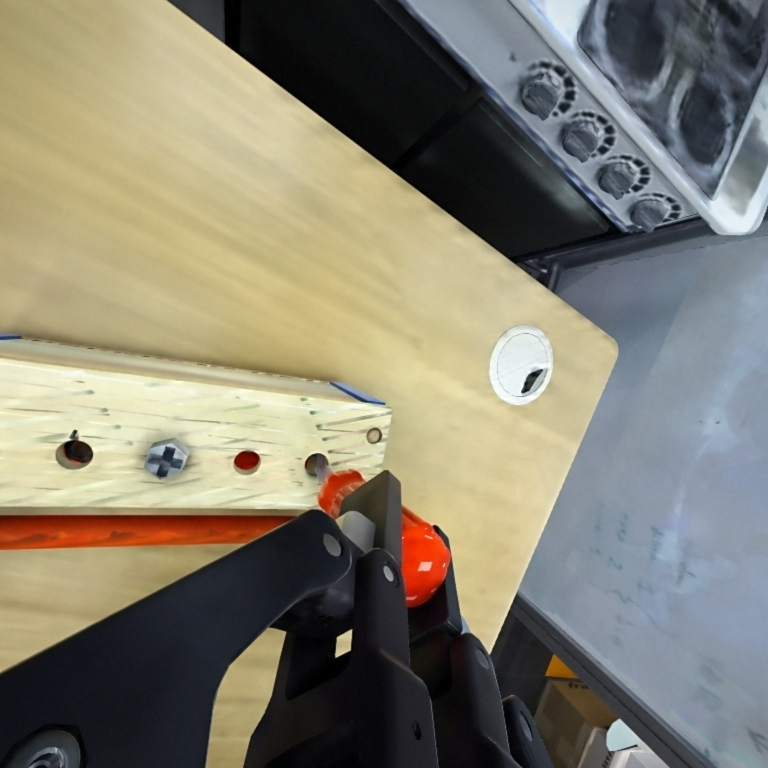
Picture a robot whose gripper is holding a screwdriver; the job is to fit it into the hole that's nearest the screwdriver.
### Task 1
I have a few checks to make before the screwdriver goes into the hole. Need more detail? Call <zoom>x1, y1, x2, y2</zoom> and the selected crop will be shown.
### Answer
<zoom>260, 420, 360, 520</zoom>
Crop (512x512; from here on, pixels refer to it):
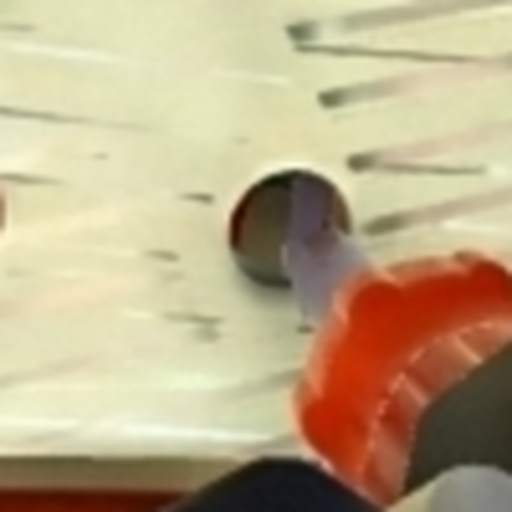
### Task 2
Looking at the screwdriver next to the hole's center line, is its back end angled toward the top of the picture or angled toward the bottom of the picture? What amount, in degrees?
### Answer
8° up
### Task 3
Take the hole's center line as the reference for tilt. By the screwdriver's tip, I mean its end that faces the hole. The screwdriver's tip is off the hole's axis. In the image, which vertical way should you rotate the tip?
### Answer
Up
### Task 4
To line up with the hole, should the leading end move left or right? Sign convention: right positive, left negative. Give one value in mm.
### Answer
-1
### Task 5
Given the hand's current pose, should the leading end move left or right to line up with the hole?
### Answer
Left
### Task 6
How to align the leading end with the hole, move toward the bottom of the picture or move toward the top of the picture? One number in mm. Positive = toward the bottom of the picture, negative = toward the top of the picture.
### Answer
-2
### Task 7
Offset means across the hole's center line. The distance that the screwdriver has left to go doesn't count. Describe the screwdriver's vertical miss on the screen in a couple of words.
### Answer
Too far down
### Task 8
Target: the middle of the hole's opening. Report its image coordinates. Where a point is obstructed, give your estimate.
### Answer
[290, 229]
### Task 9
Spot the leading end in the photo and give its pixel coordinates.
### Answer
[303, 251]
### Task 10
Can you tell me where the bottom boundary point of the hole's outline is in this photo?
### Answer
[291, 287]
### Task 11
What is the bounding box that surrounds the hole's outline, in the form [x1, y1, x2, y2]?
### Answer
[229, 170, 349, 288]
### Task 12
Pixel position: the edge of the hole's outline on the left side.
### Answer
[228, 237]
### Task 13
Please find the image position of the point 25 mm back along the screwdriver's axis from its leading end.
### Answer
[351, 301]
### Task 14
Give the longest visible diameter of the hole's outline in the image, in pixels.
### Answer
126
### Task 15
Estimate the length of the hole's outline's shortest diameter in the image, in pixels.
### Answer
112
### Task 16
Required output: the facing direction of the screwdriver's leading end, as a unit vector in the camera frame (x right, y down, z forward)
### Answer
[-0.37, -0.01, 0.93]
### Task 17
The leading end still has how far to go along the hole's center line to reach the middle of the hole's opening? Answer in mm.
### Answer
1 mm
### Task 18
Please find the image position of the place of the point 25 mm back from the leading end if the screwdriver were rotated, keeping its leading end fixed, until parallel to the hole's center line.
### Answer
[353, 331]
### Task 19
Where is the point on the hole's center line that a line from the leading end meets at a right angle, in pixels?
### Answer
[292, 233]
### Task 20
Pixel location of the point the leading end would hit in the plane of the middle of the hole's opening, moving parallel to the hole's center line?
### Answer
[301, 247]
